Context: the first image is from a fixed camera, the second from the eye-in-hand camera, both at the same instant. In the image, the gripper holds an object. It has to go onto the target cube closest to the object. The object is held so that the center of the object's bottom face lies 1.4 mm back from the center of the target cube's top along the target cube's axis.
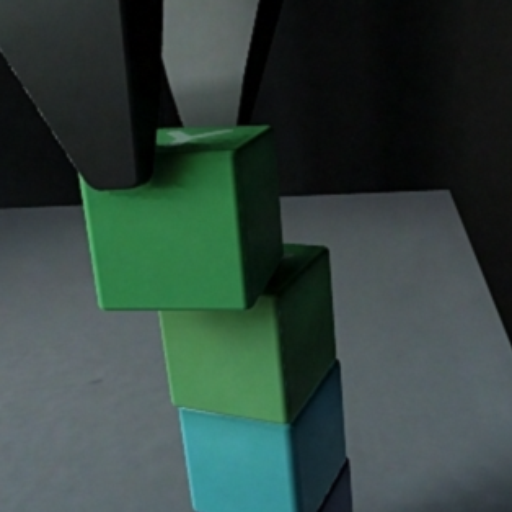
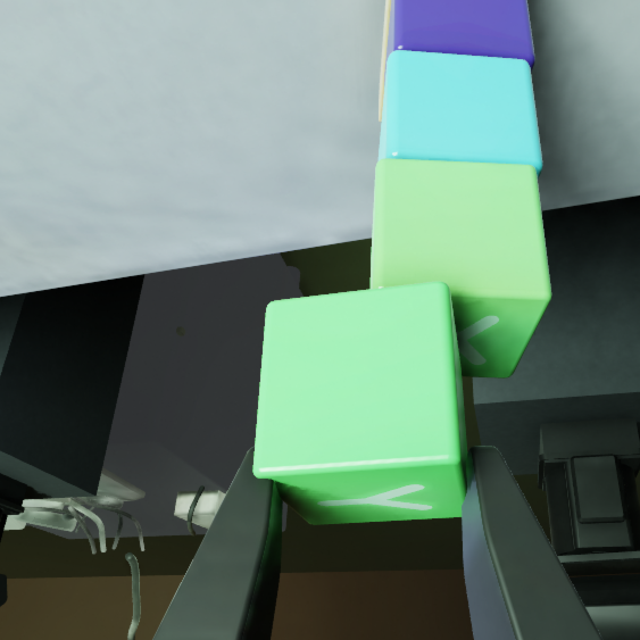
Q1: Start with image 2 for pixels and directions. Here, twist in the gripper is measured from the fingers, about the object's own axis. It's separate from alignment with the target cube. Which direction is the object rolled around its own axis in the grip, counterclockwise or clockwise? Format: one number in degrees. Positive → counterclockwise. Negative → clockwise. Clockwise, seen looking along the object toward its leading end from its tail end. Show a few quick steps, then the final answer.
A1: Across its leading end, its midline runs from (291, 345) to (455, 327)
Square in the fingers, that would run from (288, 335) to (455, 337)
So it's rolled about 13° counterclockwise
=> 13

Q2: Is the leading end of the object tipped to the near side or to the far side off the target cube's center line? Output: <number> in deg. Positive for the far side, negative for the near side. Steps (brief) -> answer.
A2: If it were straight, the object would be seen about 59° from end-on
It's seen about 59° from end-on
Its tail end leans 59 - 59 = 0°
=> 0

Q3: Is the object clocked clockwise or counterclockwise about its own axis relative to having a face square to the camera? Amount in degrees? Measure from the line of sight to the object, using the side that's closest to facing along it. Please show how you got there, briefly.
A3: Across its leading end, its midline runs from (291, 345) to (455, 327)
Square to the camera, that would run from (288, 337) to (455, 336)
So it's rolled about 11° counterclockwise
=> Counterclockwise, 11°

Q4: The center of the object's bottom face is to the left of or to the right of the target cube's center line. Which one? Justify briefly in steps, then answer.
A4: Leading end at (372, 336), target cube at (450, 340)
Gap along the axis ≈ 1.4 mm
Pushed straight on, it lands at (372, 329)
Its miss has a component of 78.5 px left
Scale that way ≈ 5.62 px/mm
Offset = 78.5 / 5.62 = 14.0 mm
=> Left

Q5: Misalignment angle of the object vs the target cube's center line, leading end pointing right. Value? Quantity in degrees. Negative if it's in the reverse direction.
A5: -1

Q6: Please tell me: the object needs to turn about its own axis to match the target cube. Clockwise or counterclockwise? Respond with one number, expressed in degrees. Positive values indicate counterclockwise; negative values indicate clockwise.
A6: -13

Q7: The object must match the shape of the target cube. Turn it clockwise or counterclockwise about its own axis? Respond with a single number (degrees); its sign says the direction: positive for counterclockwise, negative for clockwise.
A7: -13

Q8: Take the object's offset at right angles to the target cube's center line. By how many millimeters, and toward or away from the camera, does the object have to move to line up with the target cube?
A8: 4.2 mm away from the camera.

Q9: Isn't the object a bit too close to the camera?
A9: Yes
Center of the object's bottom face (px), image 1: (199, 281)
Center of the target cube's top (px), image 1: (246, 263)
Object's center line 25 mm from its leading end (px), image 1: (186, 160)
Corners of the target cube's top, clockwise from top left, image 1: (150, 284), (222, 237), (331, 244), (278, 297)
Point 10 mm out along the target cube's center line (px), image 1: (242, 220)
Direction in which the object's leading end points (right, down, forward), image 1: [0.04, 0.97, 0.24]
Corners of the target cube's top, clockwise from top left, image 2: (372, 289), (556, 296), (512, 380), (367, 375)
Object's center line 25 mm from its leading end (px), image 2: (372, 472)
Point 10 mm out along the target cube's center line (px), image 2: (452, 390)
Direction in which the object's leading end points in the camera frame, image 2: [-0.01, -0.90, 0.43]
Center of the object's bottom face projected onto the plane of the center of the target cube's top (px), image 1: (200, 288)

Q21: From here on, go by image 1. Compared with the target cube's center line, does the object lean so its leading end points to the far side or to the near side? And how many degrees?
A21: Near side, 1°

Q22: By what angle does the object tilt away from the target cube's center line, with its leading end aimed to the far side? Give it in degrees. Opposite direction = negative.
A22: -1

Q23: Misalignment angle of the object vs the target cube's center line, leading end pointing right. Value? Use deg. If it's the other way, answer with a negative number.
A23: -1

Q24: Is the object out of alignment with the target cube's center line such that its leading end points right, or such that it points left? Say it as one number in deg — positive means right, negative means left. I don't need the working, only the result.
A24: -1
